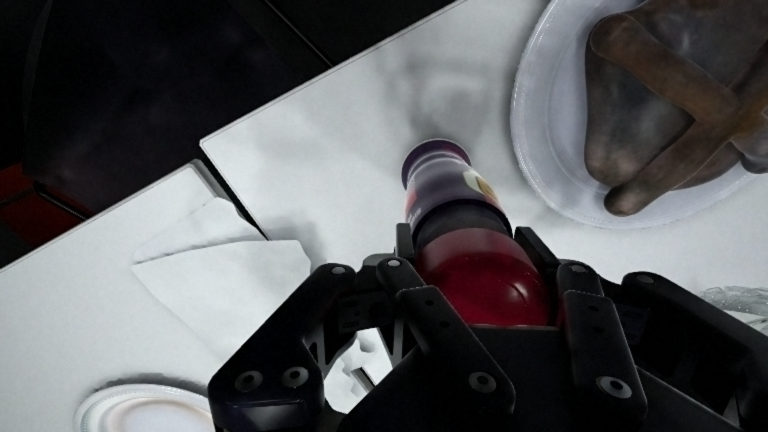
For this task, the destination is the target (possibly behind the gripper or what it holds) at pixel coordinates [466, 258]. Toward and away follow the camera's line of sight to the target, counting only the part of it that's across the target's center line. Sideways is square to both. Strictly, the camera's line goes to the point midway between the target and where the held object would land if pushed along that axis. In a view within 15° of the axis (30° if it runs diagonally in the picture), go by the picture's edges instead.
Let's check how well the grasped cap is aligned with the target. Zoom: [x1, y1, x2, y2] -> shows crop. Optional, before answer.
[350, 170, 560, 380]
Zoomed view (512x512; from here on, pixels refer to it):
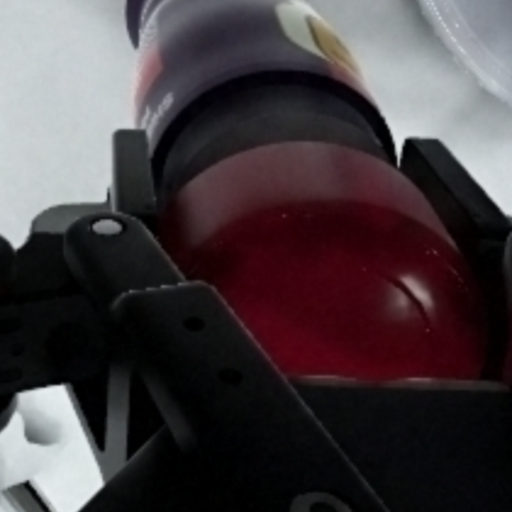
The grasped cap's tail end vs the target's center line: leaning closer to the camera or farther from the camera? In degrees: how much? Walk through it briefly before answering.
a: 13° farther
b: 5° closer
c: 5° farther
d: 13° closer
Leading end at (291, 278)
20 mm back along its center line: (315, 353)
If it were straight, that would be at (319, 362)
The difference has a component of 9.7 px closer to the camera
At about 5.15 px/mm, that's 9.7 / 5.15 = 1.9 mm
Its tail end leans asin(1.9 / 20) = 5° that way, so its leading end points farther from the camera
Final answer: b
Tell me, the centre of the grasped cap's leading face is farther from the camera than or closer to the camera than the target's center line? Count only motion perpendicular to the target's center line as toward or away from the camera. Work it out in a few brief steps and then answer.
Leading end at (291, 278), target at (283, 216)
Gap along the axis ≈ 13.8 mm
Pushed straight on, it lands at (275, 231)
Its miss has a component of 11.8 px farther from the camera
Scale that way ≈ 4.56 px/mm
Offset = 11.8 / 4.56 = 2.6 mm
Final answer: farther
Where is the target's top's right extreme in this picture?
(400, 180)
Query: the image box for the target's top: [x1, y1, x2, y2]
[167, 113, 400, 308]
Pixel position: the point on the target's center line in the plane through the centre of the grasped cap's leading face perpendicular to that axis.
(299, 263)
